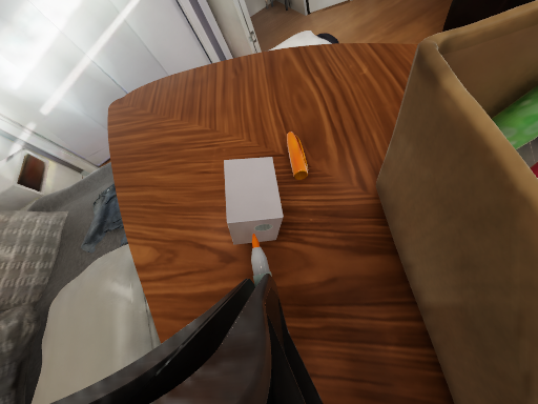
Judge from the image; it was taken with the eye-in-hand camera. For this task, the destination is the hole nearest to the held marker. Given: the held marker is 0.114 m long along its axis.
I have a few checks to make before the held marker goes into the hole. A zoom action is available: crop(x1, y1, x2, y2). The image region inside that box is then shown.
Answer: crop(200, 190, 310, 300)
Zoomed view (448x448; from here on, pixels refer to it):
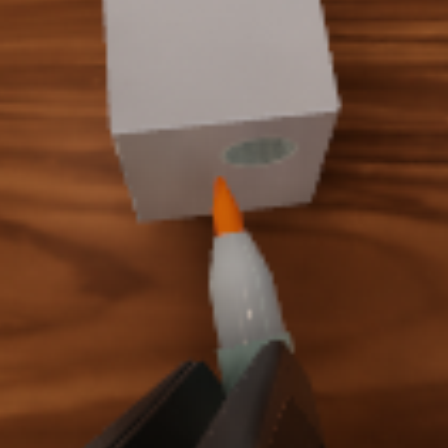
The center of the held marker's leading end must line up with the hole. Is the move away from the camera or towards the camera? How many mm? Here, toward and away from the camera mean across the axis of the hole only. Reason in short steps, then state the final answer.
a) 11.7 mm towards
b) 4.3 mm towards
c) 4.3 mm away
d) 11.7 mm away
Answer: Leading end at [218, 175], hole at [259, 152]
Gap along the axis ≈ 4.6 mm
Pushed straight in, it lands at [215, 148]
Its miss has a component of 9.3 px towards the camera
Scale that way ≈ 2.15 px/mm
Offset = 9.3 / 2.15 = 4.3 mm
So: c
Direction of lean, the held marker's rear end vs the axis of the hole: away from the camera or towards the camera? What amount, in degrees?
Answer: 14° away
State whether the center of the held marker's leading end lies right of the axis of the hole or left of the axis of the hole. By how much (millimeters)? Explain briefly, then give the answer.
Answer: Leading end at [218, 175], hole at [259, 152]
Gap along the axis ≈ 4.6 mm
Pushed straight in, it lands at [215, 148]
Its miss has a component of 42.8 px left
Scale that way ≈ 6.02 px/mm
Offset = 42.8 / 6.02 = 7.1 mm
So: 7.1 mm left
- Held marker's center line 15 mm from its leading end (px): [237, 270]
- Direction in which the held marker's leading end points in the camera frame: [-0.22, -0.95, 0.22]
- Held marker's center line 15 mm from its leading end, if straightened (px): [228, 269]
